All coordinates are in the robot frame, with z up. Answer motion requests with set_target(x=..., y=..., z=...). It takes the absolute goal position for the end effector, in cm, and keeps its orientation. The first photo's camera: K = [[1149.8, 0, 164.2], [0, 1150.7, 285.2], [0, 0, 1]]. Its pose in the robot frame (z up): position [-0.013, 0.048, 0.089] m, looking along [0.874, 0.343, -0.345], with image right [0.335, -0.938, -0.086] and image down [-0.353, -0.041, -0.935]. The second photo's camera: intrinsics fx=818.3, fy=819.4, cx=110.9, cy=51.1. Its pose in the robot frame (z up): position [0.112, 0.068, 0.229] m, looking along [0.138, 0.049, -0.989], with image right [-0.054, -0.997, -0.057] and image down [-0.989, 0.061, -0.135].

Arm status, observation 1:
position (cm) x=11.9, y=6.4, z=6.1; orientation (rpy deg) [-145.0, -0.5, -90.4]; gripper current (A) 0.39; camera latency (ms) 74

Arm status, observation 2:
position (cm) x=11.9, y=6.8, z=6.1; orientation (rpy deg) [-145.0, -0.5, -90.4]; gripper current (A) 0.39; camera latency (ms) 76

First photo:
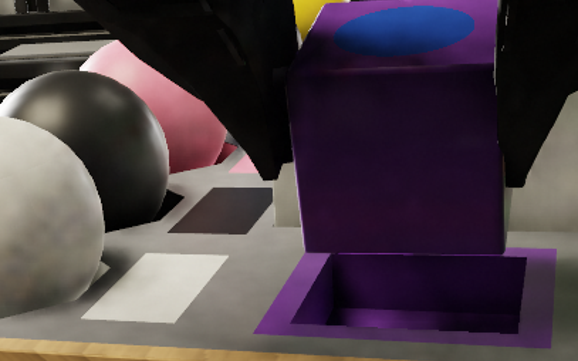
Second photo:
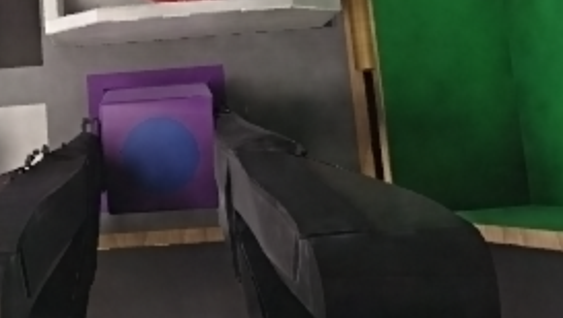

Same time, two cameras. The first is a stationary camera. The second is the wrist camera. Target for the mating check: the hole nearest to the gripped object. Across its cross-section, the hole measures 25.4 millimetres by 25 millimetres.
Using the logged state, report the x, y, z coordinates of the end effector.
x=11.9, y=6.8, z=6.1

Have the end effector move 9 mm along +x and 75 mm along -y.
set_target(x=12.8, y=-0.7, z=6.1)

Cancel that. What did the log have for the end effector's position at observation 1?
x=11.9, y=6.4, z=6.1

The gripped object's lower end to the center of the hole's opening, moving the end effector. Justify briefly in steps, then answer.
Now at x=11.9, y=6.8, z=6.1
Move by x=0.0, y=0.0, z=-1.0
x: 11.9 + 0.0 = 11.9
y: 6.8 + 0.0 = 6.8
z: 6.1 - 1.0 = 5.1
Answer: set_target(x=11.9, y=6.8, z=5.1)

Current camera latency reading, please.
76 ms
